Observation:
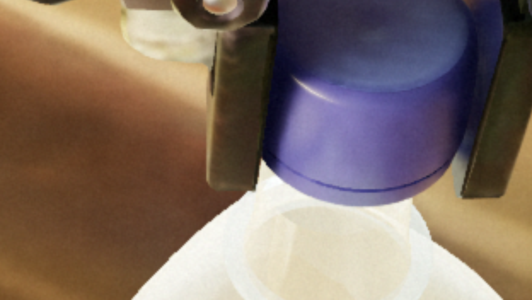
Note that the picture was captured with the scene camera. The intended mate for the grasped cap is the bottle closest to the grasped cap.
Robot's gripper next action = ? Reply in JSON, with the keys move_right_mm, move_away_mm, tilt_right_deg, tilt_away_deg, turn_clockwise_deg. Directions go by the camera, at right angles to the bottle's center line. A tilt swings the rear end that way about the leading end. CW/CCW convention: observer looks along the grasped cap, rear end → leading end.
{"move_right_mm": -1.5, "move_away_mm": 2.6, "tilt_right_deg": -1, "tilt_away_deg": -1, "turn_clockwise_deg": 0}
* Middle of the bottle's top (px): (336, 174)
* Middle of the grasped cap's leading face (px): (352, 132)
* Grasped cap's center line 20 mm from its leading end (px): (369, 33)
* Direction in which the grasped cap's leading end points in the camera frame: [0.07, 0.64, 0.77]
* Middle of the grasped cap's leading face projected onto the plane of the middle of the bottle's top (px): (344, 188)
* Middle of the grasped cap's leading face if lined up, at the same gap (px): (343, 117)
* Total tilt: 1.4 deg
